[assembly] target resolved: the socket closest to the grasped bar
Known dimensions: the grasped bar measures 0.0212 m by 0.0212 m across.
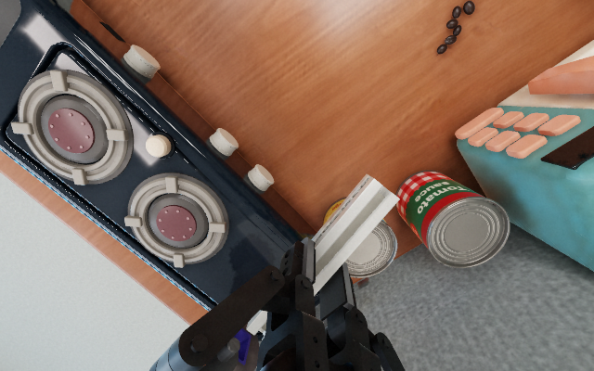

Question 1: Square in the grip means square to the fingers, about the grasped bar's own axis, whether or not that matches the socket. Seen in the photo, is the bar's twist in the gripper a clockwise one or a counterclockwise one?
It's a clockwise twist.
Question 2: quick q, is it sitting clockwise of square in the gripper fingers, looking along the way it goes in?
yes
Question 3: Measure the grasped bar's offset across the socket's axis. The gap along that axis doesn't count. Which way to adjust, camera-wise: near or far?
Far.
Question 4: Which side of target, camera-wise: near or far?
Near.
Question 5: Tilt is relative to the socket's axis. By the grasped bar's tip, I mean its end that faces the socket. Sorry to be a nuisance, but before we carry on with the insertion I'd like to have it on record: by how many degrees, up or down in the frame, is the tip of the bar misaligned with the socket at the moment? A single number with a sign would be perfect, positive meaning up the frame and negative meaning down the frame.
-11°
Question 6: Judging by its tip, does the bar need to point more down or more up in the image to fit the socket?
up
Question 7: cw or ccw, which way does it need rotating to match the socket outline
ccw
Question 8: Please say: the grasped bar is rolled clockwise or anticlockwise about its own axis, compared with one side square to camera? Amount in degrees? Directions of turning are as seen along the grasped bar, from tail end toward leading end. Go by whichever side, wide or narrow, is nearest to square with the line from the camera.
19° anticlockwise
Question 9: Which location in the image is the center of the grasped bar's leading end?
[261, 327]
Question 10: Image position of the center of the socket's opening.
[236, 340]
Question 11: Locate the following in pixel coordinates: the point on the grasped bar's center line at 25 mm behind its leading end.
[281, 303]
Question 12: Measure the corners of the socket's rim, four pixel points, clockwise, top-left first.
[229, 320], [249, 336], [243, 361], [221, 345]
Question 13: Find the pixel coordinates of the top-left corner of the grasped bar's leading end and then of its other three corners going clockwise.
[252, 309], [274, 325], [270, 346], [245, 329]
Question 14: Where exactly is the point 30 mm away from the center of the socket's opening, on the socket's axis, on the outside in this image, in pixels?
[262, 320]
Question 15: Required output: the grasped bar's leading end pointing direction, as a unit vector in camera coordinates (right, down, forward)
[-0.61, 0.77, 0.17]
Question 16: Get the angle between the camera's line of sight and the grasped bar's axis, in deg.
54
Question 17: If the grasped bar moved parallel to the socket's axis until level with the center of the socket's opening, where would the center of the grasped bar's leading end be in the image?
[231, 349]
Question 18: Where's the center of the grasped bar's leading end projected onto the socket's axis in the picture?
[264, 319]
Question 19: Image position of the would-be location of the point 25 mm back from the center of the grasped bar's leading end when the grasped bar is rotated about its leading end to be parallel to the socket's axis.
[285, 308]
